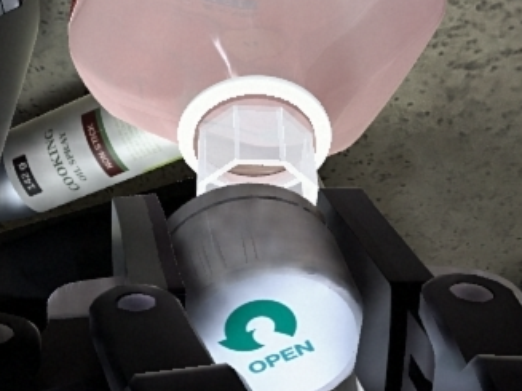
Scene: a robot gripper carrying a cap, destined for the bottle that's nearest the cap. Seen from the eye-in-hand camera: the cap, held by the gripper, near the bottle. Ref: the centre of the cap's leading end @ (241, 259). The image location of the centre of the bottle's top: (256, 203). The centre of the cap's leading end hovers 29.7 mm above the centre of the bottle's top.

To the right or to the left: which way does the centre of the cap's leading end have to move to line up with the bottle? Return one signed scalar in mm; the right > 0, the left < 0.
3.1
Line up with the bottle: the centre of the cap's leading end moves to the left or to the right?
Right
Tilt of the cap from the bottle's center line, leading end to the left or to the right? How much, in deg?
Left, 9 deg
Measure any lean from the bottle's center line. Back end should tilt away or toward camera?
away
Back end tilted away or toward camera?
toward
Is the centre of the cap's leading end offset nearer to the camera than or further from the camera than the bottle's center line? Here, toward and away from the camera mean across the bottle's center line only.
Nearer
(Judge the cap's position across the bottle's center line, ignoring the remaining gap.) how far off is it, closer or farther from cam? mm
closer, 15.2 mm
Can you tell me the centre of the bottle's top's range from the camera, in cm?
19.9 cm
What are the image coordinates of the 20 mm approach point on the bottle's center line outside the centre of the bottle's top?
(260, 277)
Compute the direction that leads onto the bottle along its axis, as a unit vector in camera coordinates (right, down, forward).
[0.13, -0.65, 0.75]
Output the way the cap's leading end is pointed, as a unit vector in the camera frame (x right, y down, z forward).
[0.01, -0.51, 0.86]
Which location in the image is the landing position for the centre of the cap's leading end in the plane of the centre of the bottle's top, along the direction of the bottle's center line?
(237, 147)
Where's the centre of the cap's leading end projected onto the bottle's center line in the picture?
(262, 317)
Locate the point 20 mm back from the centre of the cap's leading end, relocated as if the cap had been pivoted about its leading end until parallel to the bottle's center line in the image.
(245, 354)
